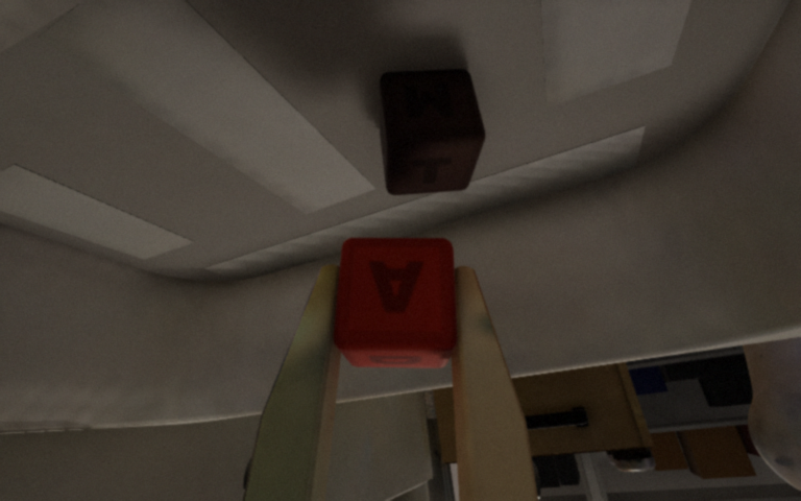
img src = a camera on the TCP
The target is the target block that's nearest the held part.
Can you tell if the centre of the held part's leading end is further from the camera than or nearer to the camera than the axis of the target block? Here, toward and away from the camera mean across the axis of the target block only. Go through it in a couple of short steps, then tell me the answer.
Leading end at [398, 257], target block at [433, 171]
Gap along the axis ≈ 31.7 mm
Pushed straight on, it lands at [389, 180]
Its miss has a component of 2.9 px further from the camera
Scale that way ≈ 1.57 px/mm
Offset = 2.9 / 1.57 = 1.8 mm
=> further
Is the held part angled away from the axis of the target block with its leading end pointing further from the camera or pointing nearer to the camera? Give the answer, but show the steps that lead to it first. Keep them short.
Leading end at [398, 257]
30 mm back along its center line: [396, 345]
If it were straight, that would be at [409, 345]
The difference has a component of 0.8 px nearer to the camera
At about 0.66 px/mm, that's 0.8 / 0.66 = 1.2 mm
Its rear end leans asin(1.2 / 30) = 2° that way, so its leading end points further from the camera
=> further
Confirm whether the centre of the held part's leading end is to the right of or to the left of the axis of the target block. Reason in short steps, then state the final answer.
Leading end at [398, 257], target block at [433, 171]
Gap along the axis ≈ 31.7 mm
Pushed straight on, it lands at [389, 180]
Its miss has a component of 44.5 px to the left
Scale that way ≈ 2.68 px/mm
Offset = 44.5 / 2.68 = 16.6 mm
=> left
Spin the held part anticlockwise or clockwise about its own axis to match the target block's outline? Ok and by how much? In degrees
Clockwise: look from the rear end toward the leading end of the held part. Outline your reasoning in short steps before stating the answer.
Across its leading end, its midline runs from [350, 257] to [446, 257]
Matched to the target block, that would run from [350, 255] to [446, 259]
So it's rolled about 4° anticlockwise
=> clockwise, 4°
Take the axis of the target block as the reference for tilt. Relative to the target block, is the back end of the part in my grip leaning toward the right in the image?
No
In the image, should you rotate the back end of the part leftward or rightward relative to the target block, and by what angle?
Rightward, 7°
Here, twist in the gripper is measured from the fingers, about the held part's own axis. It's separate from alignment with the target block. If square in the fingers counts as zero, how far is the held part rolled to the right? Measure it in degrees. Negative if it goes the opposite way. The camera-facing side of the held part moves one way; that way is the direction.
-1
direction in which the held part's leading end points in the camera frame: [0.02, -0.90, 0.44]
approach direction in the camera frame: [-0.11, -0.90, 0.41]
